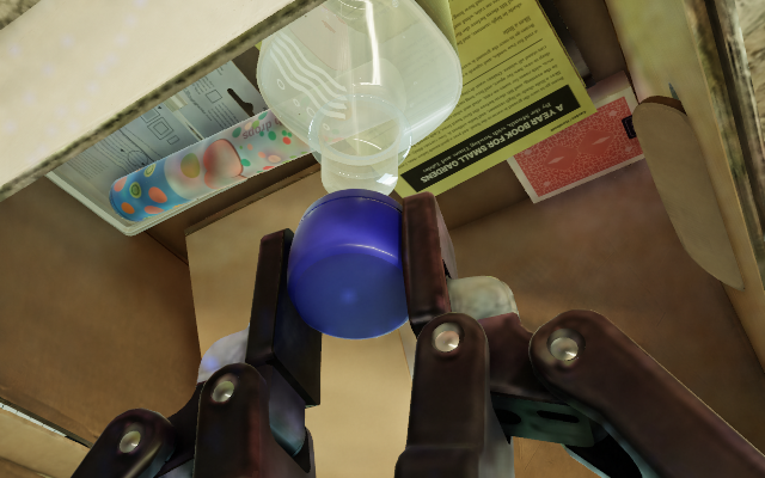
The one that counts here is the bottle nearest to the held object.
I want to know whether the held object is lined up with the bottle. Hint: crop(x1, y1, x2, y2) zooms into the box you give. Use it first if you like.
crop(160, 10, 540, 390)
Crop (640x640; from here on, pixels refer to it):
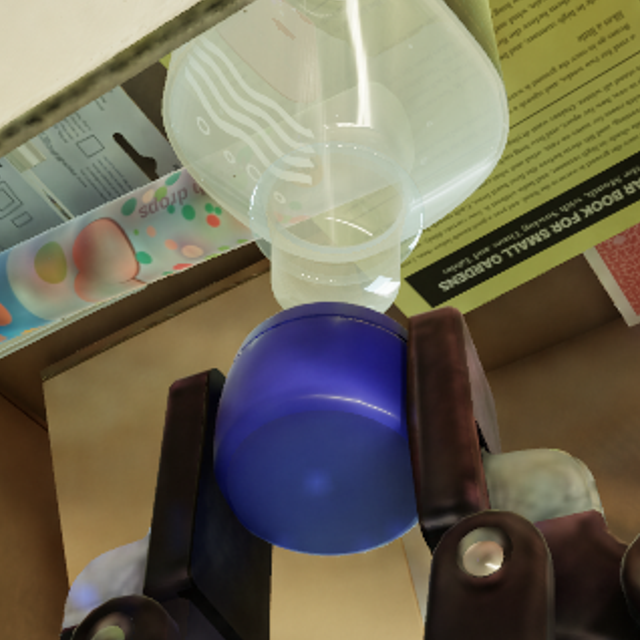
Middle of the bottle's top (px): [335, 283]
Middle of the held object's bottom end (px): [332, 380]
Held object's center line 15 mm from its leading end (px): [328, 450]
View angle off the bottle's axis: 42°
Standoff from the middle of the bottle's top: 36.2 mm
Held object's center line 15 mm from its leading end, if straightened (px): [330, 462]
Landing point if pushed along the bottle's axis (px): [334, 222]
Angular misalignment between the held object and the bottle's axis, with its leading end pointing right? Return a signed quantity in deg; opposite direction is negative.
1
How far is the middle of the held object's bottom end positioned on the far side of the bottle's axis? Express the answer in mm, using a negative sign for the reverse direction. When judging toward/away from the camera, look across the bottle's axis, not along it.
-13.7
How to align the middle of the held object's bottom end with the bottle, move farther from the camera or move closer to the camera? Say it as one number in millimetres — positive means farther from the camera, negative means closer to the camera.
13.7
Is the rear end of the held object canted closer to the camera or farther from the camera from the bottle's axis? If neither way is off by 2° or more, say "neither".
Closer
